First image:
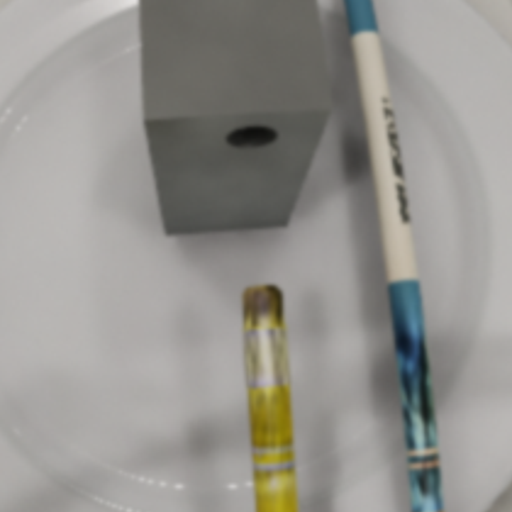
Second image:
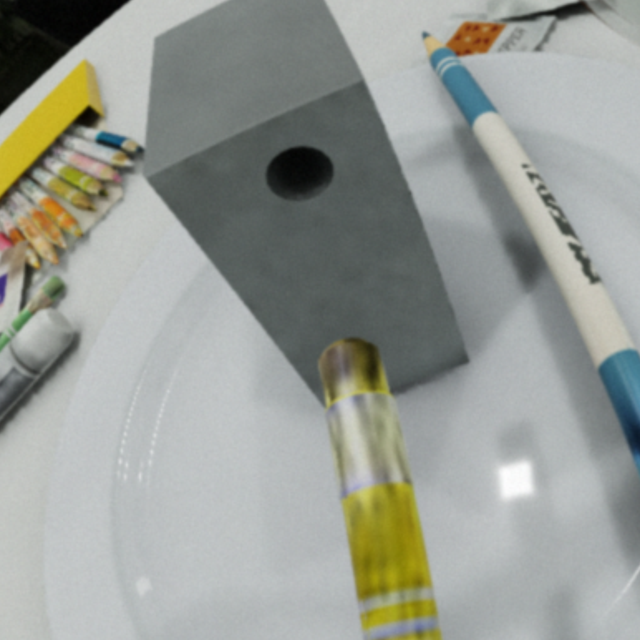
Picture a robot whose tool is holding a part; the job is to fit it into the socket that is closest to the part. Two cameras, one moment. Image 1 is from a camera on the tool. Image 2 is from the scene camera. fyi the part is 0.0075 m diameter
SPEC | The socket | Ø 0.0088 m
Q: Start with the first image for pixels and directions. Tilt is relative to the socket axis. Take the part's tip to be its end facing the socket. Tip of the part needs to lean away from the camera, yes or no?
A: Yes
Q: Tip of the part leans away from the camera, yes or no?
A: No
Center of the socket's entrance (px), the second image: (299, 174)
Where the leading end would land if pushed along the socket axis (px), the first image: (248, 149)
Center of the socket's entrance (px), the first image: (251, 137)
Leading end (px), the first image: (261, 287)
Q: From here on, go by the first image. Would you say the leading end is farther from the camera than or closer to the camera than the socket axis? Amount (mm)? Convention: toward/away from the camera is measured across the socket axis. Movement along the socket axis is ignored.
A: Farther, 5.4 mm
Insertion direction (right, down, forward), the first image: [-0.10, -0.99, 0.10]
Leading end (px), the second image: (347, 350)
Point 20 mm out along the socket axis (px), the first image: (262, 248)
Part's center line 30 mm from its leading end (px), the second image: (401, 628)
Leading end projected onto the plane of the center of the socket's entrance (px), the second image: (314, 203)
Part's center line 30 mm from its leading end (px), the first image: (273, 462)
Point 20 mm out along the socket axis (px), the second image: (324, 284)
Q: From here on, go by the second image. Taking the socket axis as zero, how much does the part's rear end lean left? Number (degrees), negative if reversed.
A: -1
